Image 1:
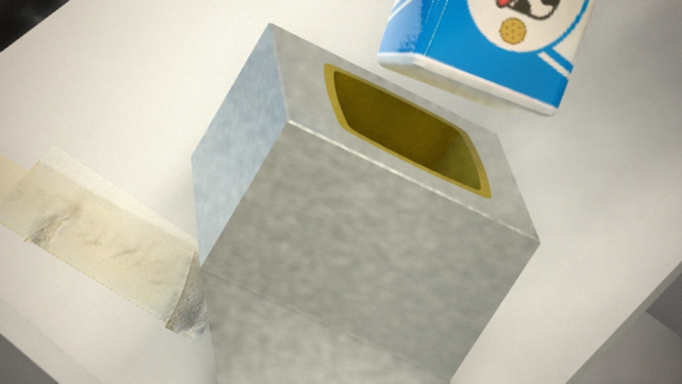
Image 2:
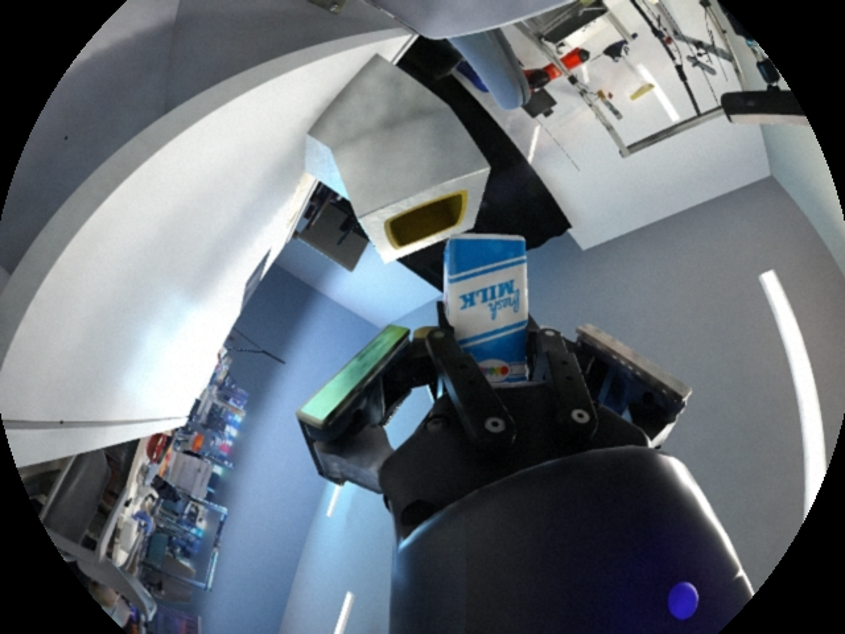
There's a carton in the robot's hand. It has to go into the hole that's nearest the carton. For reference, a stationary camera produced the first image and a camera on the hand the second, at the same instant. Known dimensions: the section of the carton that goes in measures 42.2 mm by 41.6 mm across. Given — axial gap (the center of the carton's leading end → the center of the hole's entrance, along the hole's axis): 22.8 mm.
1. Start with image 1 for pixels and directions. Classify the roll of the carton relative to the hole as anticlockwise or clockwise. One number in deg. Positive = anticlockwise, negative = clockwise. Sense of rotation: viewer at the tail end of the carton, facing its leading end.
-1
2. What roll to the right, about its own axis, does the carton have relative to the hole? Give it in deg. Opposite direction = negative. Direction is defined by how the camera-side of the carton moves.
-1
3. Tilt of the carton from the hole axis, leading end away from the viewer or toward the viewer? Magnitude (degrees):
toward, 20°
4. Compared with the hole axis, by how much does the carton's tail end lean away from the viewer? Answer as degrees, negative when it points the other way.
20
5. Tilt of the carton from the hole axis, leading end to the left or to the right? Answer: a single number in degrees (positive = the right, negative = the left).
12
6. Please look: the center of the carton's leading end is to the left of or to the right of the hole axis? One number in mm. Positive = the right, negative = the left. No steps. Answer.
7.1
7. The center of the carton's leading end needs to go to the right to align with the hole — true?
no
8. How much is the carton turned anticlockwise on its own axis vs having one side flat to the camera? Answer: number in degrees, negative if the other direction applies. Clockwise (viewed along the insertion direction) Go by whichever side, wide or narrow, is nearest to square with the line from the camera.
17
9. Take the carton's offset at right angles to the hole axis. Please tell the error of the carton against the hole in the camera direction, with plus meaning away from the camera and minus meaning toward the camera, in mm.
-21.1 mm
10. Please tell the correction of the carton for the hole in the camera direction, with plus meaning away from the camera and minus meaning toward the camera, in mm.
+21.1 mm
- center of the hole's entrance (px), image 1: [406, 129]
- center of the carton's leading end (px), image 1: [462, 91]
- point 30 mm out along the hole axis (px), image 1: [464, 35]
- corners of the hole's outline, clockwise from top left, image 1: [329, 64], [462, 130], [487, 197], [344, 128]
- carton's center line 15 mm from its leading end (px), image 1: [481, 35]
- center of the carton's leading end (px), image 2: [480, 243]
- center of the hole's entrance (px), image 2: [427, 222]
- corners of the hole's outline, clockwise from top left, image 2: [386, 221], [464, 190], [459, 224], [397, 249]
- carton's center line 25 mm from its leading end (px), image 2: [482, 288]
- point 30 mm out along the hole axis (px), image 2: [449, 269]
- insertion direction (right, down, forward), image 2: [-0.39, -0.91, 0.11]
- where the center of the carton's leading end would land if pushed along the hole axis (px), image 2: [463, 209]
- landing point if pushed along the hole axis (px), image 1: [416, 164]
